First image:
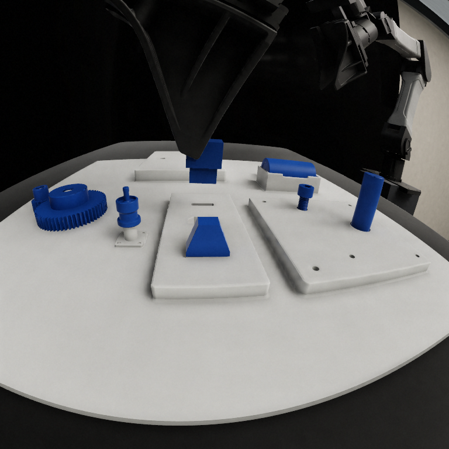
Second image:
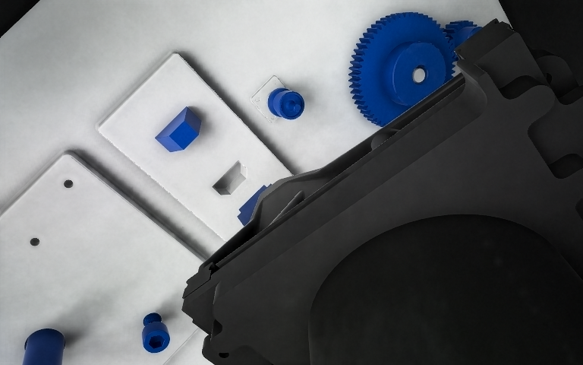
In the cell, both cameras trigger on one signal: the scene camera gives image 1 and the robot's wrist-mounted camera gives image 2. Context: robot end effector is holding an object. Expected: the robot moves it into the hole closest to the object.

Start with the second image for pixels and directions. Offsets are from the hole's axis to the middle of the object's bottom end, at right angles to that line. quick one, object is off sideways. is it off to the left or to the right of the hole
to the right
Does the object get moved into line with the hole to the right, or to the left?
left
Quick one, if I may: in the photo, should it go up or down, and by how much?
Up, 5.3 mm
